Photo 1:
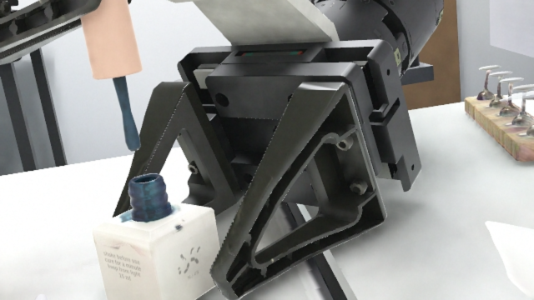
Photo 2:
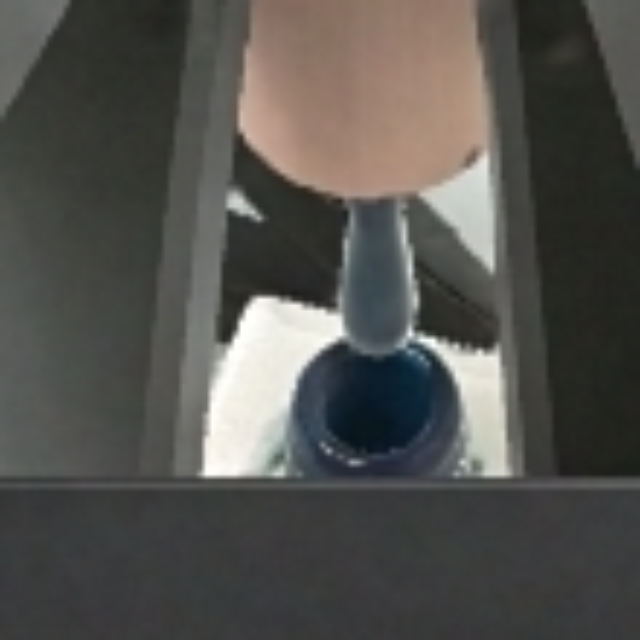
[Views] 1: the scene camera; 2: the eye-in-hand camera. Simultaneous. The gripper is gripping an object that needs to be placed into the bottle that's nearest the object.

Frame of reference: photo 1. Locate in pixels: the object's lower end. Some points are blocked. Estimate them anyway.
x=134, y=150
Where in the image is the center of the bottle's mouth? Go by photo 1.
x=145, y=178
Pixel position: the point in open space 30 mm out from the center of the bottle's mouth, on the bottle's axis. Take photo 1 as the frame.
x=127, y=88
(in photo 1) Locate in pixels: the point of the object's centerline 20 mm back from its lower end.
x=121, y=89
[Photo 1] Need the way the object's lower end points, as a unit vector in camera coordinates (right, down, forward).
[0.15, 0.96, 0.25]
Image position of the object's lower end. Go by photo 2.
x=378, y=335
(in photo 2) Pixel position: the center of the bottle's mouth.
x=376, y=397
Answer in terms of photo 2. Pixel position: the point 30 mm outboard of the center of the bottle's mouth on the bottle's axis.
x=371, y=107
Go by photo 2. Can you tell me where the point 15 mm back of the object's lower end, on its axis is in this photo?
x=375, y=193
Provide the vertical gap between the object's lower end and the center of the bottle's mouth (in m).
0.0098 m
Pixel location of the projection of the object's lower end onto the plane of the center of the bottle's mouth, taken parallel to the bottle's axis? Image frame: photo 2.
x=379, y=420
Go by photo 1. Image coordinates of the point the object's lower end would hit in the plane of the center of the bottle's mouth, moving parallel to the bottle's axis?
x=140, y=178
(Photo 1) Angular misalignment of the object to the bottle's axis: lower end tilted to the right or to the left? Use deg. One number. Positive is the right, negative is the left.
1
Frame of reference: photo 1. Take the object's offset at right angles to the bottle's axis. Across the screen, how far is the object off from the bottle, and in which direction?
1.5 mm to the left
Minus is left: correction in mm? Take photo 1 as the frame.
1.5 mm
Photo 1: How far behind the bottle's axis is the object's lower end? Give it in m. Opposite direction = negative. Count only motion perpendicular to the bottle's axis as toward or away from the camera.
0.0008
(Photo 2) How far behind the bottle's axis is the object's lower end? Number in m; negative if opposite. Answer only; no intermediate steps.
-0.0017
